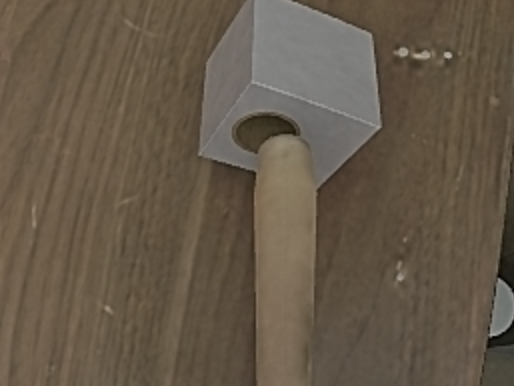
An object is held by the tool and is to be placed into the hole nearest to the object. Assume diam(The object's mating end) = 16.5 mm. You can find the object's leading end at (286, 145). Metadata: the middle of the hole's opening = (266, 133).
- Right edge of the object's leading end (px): (310, 146)
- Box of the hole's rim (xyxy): [236, 114, 295, 151]
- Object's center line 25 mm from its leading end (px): (285, 220)
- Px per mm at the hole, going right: 3.5
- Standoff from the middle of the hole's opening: 7.2 mm
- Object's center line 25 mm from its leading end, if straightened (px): (286, 220)
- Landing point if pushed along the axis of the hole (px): (286, 126)

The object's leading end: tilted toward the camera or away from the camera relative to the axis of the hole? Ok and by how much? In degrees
1° toward

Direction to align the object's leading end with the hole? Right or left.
Left

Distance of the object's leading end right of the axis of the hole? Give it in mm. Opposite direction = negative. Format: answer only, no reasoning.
5.7

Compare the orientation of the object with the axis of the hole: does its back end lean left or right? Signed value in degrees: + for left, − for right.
0

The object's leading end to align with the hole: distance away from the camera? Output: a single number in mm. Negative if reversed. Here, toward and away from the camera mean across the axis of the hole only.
3.6

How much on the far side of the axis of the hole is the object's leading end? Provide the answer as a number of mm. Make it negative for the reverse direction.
-3.6
